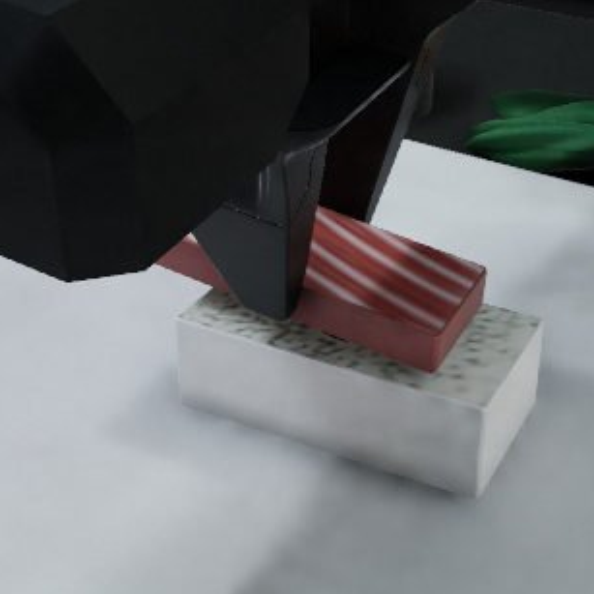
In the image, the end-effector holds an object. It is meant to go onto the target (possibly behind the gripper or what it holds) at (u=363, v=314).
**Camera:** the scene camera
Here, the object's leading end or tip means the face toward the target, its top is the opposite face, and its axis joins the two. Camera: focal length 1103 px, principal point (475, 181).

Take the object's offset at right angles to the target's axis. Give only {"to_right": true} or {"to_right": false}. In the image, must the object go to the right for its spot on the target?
{"to_right": true}

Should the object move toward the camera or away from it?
toward

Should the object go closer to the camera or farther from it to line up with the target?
Closer

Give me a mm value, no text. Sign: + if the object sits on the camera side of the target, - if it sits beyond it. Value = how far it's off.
-5

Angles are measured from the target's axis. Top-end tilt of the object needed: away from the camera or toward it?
The top end needs tilting 9° away from the camera.
